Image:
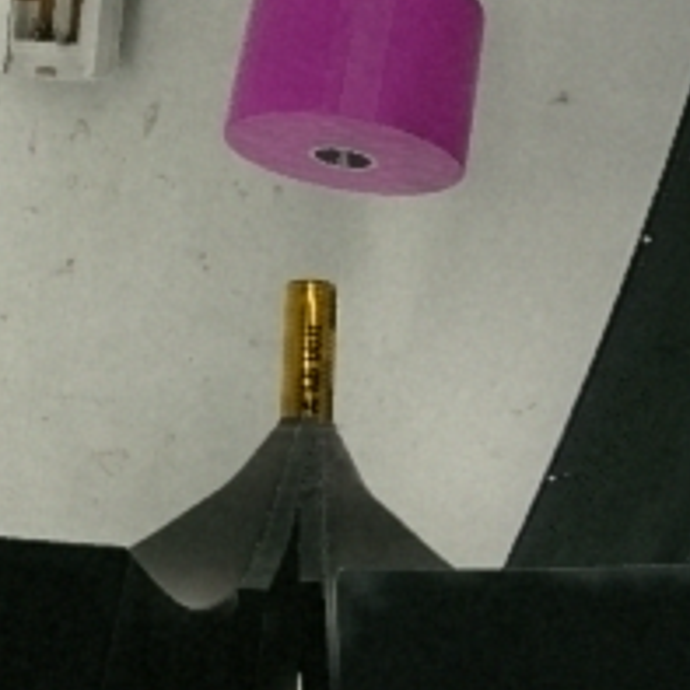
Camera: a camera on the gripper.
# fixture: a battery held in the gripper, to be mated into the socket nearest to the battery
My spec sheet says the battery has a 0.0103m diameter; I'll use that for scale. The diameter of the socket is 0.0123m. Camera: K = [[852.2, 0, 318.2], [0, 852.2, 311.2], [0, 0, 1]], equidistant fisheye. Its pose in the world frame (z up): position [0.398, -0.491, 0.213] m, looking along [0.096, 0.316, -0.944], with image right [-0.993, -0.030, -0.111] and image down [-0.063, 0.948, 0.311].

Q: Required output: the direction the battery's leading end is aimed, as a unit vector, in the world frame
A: [0.05, -0.88, -0.47]

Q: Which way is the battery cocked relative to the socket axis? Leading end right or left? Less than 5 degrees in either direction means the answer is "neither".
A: Left

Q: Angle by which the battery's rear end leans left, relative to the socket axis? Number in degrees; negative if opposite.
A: -7.9

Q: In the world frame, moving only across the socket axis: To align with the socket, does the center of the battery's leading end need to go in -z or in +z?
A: -z

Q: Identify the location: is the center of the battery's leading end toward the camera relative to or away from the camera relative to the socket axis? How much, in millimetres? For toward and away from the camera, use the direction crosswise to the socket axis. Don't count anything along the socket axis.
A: Can't tell exactly from this view: somewhere between 14 mm toward and 3 mm toward. I'd look again from closer, or from another side.

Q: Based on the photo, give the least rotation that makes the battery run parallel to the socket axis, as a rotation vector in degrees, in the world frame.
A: [-2, 4, -7]

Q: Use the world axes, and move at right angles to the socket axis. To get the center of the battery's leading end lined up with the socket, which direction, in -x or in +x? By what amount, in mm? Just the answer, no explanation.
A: -x, 1 mm

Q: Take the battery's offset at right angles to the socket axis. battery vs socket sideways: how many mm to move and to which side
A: 2 mm, right

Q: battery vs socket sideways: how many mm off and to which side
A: 2 mm, left
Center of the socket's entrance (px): [343, 158]
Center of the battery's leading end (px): [311, 283]
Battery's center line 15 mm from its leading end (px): [308, 360]
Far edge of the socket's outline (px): [341, 166]
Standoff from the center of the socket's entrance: 29 mm
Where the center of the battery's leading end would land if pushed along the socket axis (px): [336, 143]
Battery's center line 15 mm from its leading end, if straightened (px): [297, 360]
